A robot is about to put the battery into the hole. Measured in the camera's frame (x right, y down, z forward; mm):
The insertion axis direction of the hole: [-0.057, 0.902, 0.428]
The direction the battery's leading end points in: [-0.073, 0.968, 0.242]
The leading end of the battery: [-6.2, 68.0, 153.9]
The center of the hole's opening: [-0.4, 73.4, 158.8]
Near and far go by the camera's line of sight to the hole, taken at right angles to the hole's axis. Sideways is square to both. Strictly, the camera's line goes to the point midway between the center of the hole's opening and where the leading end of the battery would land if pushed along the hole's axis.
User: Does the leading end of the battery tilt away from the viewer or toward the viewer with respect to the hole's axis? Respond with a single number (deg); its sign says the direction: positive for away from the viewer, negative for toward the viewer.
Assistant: -11
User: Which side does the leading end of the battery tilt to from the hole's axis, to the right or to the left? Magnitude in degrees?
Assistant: 1° left
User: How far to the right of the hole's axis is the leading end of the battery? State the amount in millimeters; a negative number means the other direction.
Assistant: -6.1
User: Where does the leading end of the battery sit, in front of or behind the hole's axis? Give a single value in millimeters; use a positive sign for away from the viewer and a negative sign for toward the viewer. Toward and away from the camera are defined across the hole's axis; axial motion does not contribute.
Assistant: -2.3
